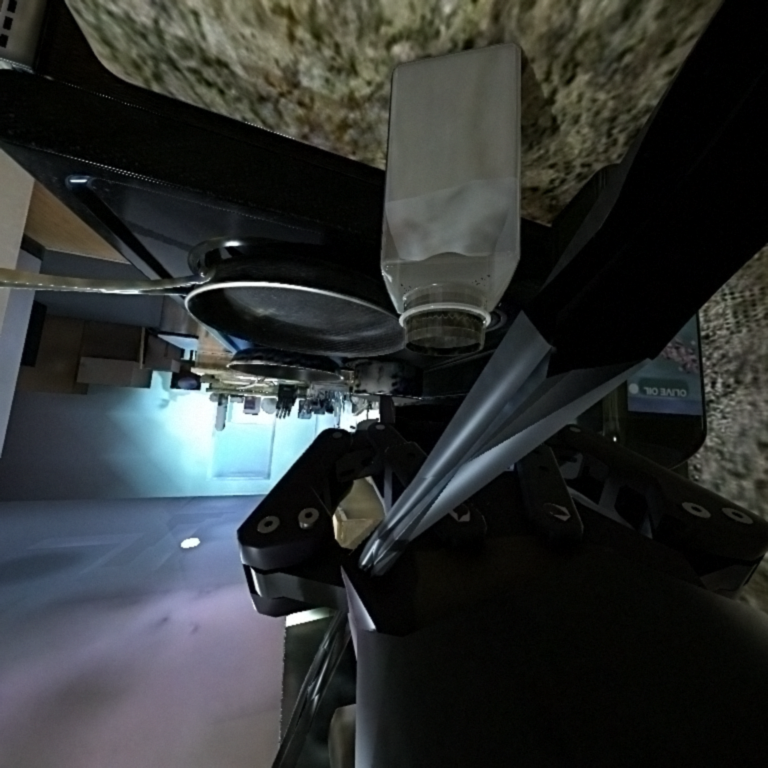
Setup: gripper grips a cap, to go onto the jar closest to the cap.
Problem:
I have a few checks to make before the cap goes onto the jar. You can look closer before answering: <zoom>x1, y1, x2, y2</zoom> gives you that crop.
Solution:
<zoom>380, 250, 580, 450</zoom>
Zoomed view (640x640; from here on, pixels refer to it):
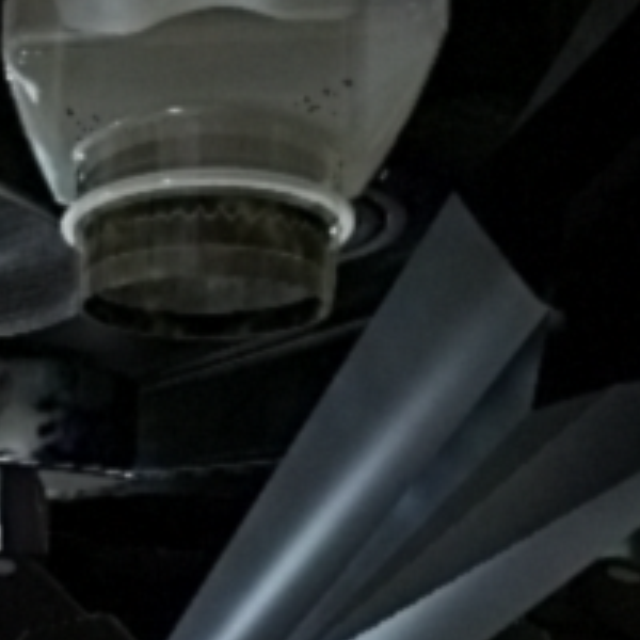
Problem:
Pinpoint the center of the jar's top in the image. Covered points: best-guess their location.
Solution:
(200, 311)
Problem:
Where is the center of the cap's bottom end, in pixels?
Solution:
(188, 518)
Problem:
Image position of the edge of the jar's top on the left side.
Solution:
(75, 310)
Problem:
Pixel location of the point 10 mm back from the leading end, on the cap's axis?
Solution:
(187, 574)
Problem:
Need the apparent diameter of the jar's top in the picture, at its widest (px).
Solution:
256
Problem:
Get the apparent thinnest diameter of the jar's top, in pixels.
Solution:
64
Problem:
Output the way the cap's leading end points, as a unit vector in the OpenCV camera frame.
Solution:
[0.00, -1.00, -0.09]
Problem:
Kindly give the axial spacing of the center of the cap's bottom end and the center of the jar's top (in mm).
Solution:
41
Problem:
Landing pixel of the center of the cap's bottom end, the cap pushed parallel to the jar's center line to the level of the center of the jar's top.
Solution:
(197, 289)
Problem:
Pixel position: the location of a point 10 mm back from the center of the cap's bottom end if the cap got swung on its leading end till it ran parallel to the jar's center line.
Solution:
(186, 576)
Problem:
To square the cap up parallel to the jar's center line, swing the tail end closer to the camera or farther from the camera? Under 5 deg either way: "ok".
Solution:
Closer
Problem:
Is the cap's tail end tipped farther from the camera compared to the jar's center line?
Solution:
Yes
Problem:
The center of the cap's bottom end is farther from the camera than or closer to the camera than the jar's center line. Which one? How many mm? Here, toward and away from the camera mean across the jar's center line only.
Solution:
Unclear from this view: somewhere between 20 mm closer and 9 mm closer. A closer look or another angle would help.
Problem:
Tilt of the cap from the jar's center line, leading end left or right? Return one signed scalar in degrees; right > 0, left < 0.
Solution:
-1
